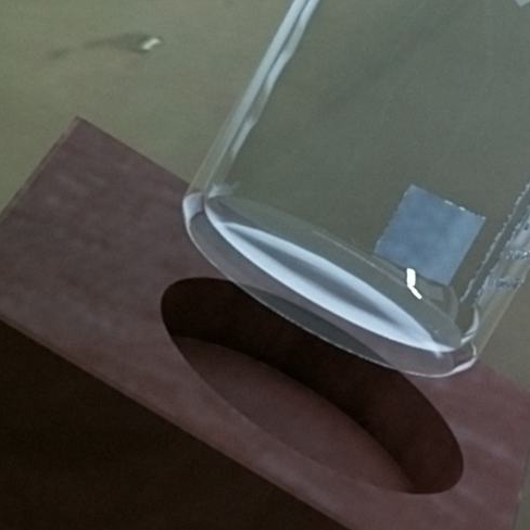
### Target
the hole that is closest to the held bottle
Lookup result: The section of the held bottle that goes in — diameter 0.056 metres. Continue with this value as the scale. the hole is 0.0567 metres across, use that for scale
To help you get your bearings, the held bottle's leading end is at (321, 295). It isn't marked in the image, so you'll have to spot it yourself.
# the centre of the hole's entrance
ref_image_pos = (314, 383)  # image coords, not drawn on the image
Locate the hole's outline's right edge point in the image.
(461, 477)
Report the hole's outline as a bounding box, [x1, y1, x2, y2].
[160, 277, 462, 494]
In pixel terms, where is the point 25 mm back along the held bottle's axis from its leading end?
(393, 168)
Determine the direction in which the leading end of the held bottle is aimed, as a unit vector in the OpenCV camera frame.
[-0.49, 0.84, 0.24]
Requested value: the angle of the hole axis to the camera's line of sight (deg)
69
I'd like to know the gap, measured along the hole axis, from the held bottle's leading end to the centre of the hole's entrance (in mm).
5
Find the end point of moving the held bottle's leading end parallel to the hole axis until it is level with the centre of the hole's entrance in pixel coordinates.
(305, 319)
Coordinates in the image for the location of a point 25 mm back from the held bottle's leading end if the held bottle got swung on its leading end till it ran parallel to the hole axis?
(397, 175)
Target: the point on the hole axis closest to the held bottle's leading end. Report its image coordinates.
(330, 358)
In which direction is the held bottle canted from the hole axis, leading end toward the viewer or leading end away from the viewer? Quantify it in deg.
6° toward
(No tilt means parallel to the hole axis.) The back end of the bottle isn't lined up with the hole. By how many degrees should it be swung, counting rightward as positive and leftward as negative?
+3°
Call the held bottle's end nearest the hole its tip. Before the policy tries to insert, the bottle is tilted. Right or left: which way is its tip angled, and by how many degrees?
Right, 3 degrees
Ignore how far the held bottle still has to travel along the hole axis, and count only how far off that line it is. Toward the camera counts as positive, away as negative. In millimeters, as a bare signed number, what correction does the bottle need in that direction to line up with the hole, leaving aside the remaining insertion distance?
23
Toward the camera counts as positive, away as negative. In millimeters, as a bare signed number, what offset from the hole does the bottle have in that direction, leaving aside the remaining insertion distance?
-23
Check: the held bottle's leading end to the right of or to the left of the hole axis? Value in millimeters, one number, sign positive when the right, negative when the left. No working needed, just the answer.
-7
